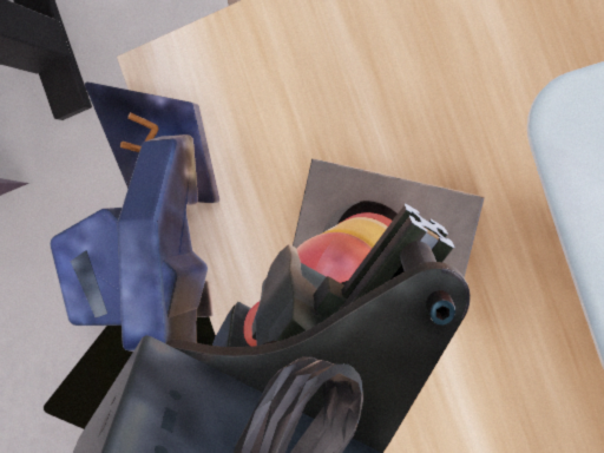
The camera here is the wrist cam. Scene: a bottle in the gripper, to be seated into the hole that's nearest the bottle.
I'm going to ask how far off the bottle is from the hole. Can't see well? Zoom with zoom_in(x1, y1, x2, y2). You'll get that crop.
zoom_in(270, 110, 450, 290)
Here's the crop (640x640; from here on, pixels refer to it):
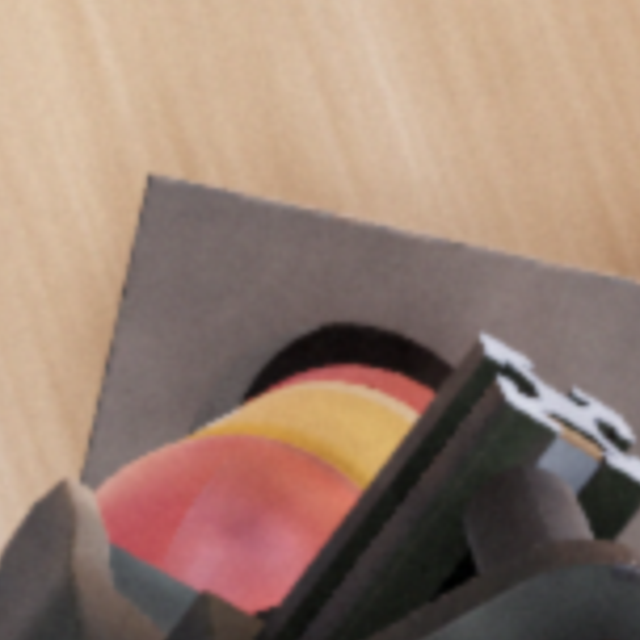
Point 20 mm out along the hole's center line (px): (315, 501)
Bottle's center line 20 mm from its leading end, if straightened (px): (331, 527)
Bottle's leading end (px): (356, 508)

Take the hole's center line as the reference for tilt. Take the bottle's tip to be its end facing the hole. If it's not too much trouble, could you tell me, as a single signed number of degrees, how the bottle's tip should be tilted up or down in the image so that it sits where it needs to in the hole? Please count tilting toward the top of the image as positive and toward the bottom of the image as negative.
-6°

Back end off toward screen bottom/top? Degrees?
Toward screen bottom, 6°

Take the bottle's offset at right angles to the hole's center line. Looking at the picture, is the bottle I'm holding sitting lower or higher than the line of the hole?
lower

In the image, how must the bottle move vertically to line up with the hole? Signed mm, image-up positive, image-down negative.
+2.4 mm
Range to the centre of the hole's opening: 27.8 cm

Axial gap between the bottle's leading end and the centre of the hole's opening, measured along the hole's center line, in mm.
Unclear when looking along the axis: probably 0 to 17 mm. A side view would settle it.
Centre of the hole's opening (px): (340, 484)

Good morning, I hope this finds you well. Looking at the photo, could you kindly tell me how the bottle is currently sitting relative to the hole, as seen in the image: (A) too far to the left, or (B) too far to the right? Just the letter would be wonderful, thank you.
B

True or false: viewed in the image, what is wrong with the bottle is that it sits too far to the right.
True
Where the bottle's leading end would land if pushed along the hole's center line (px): (359, 505)
